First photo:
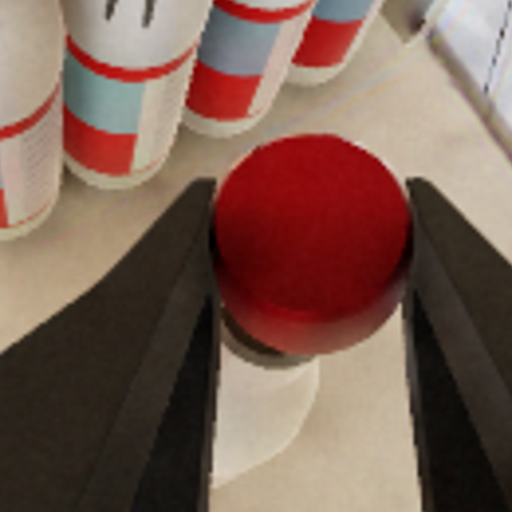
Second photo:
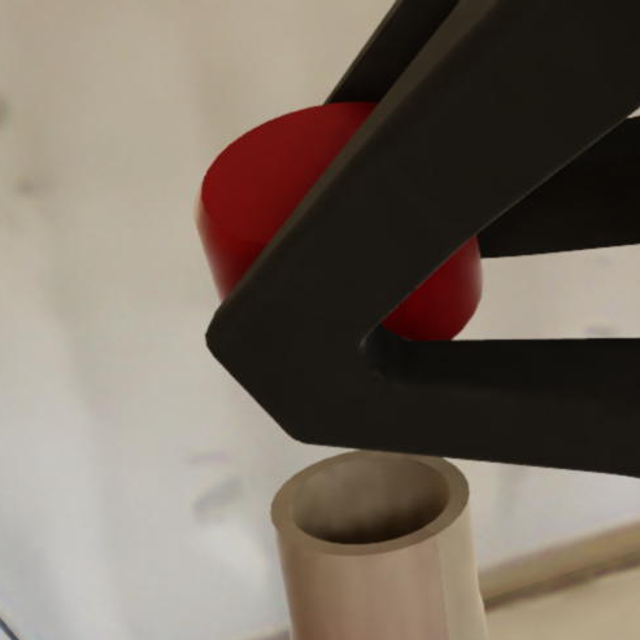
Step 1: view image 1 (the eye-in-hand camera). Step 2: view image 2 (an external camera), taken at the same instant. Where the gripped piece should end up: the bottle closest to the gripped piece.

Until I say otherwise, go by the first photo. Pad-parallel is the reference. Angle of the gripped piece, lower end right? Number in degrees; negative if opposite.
0

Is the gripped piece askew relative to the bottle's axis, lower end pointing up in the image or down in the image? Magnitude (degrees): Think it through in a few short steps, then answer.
Lower end at (311, 262)
10 mm back along its center line: (311, 233)
If it were straight, that would be at (332, 235)
The difference has a component of 0.2 px up in the image
At about 7.76 px/mm, that's 0.2 / 7.76 = 0.0 mm
Its top leans asin(0.0 / 10) = 0° that way
=> 0°

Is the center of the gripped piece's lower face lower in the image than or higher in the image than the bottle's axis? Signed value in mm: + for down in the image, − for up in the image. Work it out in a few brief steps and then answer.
Lower end at (311, 262), bottle at (274, 302)
Gap along the axis ≈ 23.5 mm
Pushed straight on, it lands at (273, 312)
Its miss has a component of 9.4 px down in the image
Scale that way ≈ 6.2 px/mm
Offset = 9.4 / 6.2 = 1.5 mm
=> 1.5

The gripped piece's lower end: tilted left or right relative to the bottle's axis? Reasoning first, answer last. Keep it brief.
Lower end at (311, 262)
10 mm back along its center line: (311, 233)
If it were straight, that would be at (332, 235)
The difference has a component of 20.6 px left
At about 8.15 px/mm, that's 20.6 / 8.15 = 2.5 mm
Its top leans asin(2.5 / 10) = 14° that way, so its lower end points right
=> right
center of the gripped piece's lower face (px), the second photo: (355, 295)
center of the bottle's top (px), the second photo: (370, 498)
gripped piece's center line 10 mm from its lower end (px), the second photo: (333, 210)
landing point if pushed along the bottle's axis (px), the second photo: (383, 499)
